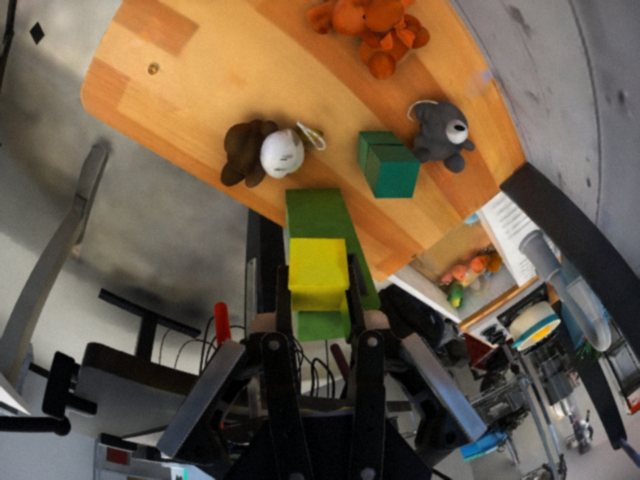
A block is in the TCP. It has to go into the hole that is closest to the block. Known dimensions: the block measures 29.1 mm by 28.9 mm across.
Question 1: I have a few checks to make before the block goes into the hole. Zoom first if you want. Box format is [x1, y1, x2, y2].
[220, 230, 380, 390]
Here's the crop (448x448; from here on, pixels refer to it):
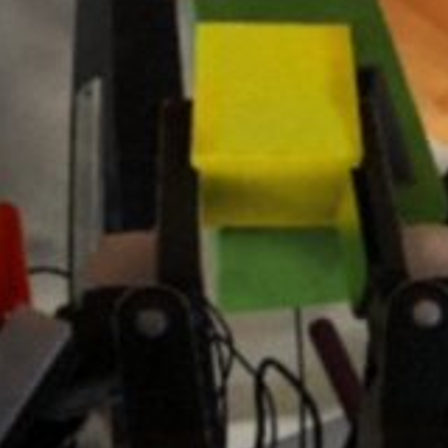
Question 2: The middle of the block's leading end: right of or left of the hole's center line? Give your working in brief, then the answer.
Leading end at [267, 164], hole at [319, 127]
Gap along the axis ≈ 4.5 mm
Pushed straight in, it lands at [266, 176]
Its miss has a component of 46.3 px left
Scale that way ≈ 4.56 px/mm
Offset = 46.3 / 4.56 = 10.2 mm
Answer: Left
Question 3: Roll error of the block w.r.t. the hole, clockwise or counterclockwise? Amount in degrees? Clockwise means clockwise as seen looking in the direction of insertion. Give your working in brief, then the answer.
Across its leading end, its midline runs from [198, 163] to [336, 163]
Matched to the hole, that would run from [198, 170] to [336, 157]
So it's rolled about 6° clockwise
Answer: 6° clockwise
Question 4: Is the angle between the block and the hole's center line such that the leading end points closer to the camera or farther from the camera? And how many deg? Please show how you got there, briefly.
Leading end at [267, 164]
20 mm back along its center line: [272, 113]
If it were straight, that would be at [273, 100]
The difference has a component of 12.0 px closer to the camera
At about 3.99 px/mm, that's 12.0 / 3.99 = 3.0 mm
Its rear end leans asin(3.0 / 20) = 9° that way, so its leading end points farther from the camera
Answer: 9° farther
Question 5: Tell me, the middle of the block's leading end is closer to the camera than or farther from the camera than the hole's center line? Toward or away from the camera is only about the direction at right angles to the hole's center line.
Closer
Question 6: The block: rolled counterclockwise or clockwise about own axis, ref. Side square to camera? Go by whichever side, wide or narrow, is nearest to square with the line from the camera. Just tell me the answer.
Counterclockwise
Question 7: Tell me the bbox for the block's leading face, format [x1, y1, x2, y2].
[196, 105, 341, 226]
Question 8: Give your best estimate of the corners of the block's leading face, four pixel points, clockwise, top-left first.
[199, 105], [332, 106], [341, 226], [196, 226]
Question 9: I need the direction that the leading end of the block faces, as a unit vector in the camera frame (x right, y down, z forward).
[-0.06, 0.62, 0.78]
